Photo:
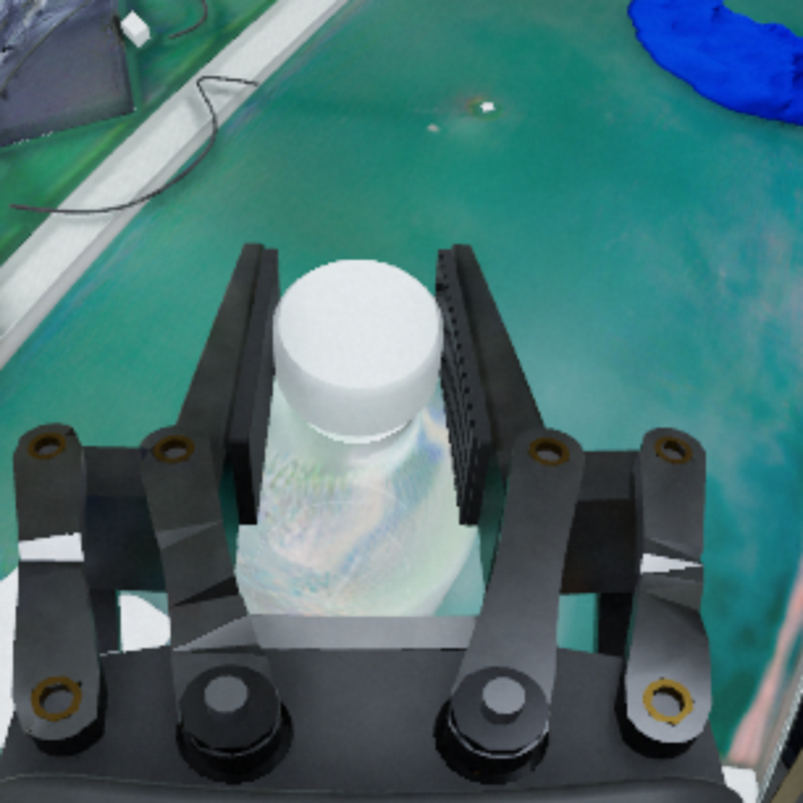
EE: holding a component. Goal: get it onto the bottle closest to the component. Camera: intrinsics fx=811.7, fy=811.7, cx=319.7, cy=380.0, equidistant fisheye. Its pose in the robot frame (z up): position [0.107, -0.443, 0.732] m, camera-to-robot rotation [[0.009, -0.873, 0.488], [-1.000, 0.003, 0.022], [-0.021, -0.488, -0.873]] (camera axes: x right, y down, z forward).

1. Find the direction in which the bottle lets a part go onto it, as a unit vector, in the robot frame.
[0.00, 0.00, -1.00]

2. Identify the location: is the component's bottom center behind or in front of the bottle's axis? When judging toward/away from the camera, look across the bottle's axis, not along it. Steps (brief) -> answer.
Bottom at (357, 366), bottle at (356, 384)
Gap along the axis ≈ 12.2 mm
Pushed straight on, it lands at (356, 392)
Its miss has a component of 8.0 px toward the viewer
Scale that way ≈ 3.79 px/mm
Offset = 8.0 / 3.79 = 2.1 mm
So: In front

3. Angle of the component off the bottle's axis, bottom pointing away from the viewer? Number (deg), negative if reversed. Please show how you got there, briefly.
Bottom at (357, 366)
10 mm back along its center line: (357, 340)
If it were straight, that would be at (357, 341)
The difference has a component of 1.9 px away from the viewer
At about 4.08 px/mm, that's 1.9 / 4.08 = 0.5 mm
Its top leans asin(0.5 / 10) = 3° that way, so its bottom points toward the viewer
So: -3

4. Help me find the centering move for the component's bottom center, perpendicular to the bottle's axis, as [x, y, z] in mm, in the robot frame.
[2.1, -0.2, 0.0]

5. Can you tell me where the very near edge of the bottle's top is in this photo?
(354, 443)

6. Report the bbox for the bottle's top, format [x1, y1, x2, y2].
[292, 330, 420, 443]

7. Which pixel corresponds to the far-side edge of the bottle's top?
(358, 330)

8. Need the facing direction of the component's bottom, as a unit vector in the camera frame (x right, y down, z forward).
[0.02, 0.53, 0.85]

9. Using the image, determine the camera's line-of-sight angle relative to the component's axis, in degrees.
33°

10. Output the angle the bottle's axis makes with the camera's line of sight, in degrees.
29°
